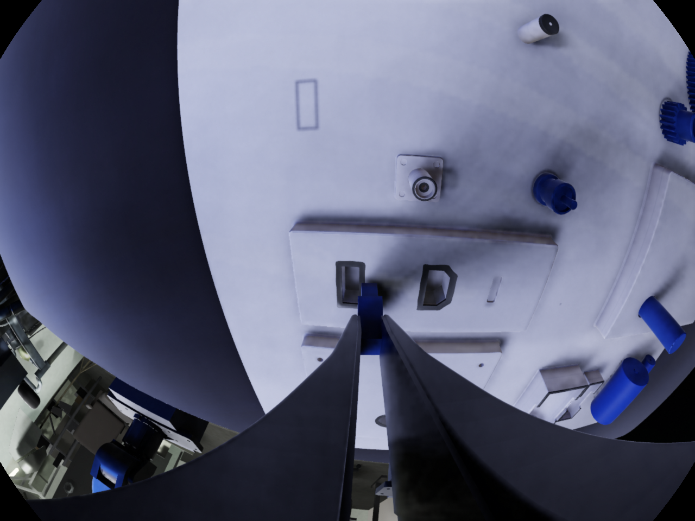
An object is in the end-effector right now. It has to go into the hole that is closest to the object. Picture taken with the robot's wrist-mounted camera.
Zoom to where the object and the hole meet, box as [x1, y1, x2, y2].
[310, 230, 460, 380]
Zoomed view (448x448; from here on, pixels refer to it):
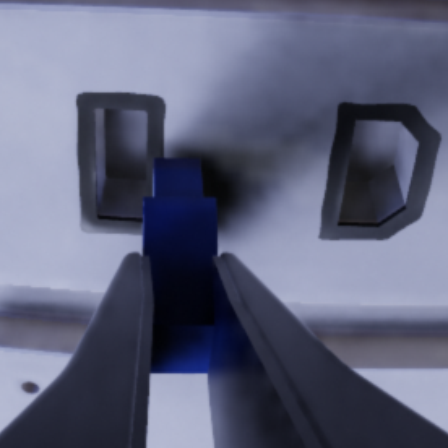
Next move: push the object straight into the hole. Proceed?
No. Swing the object's rear end 5° left and 4° toward the camera, pivoting on its leading end. Move the object 8.4 mm left and 4.9 mm toward the camera. Then push it straight in.
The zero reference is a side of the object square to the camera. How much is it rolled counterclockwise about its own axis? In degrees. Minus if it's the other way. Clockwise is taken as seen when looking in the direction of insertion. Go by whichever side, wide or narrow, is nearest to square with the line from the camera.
-4
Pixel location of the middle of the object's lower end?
[174, 207]
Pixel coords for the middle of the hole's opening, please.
[120, 167]
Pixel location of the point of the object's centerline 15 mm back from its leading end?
[177, 284]
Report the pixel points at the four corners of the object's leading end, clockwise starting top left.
[153, 157], [200, 158], [193, 252], [151, 251]
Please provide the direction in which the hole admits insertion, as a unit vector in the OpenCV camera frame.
[0.12, -0.49, 0.86]
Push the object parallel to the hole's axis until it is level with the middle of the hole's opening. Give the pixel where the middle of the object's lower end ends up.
[175, 202]
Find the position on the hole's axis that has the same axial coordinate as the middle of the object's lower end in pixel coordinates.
[120, 172]
